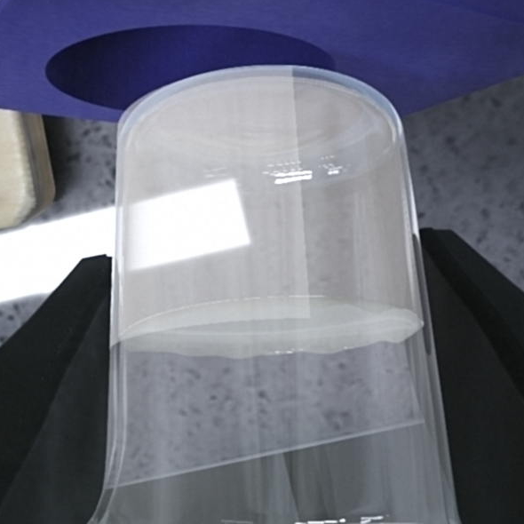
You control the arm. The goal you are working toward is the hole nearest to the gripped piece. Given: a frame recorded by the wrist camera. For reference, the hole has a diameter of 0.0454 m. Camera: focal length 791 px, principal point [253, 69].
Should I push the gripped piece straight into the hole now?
No. Swing the gripped piece's rear end 8.3° farther from the camera, pivoting on its leading end. Shift the gripped piece 10 mm left and 2 mm closer to the camera. Then push it straight in.
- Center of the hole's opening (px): [193, 77]
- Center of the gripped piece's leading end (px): [259, 115]
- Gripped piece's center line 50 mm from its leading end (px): [278, 469]
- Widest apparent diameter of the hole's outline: 291 px
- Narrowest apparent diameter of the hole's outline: 90 px
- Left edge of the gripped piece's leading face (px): [132, 119]
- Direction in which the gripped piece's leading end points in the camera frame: [-0.04, -0.89, 0.45]
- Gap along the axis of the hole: 6 mm
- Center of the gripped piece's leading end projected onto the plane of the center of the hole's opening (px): [258, 80]
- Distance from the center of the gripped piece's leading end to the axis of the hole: 11 mm
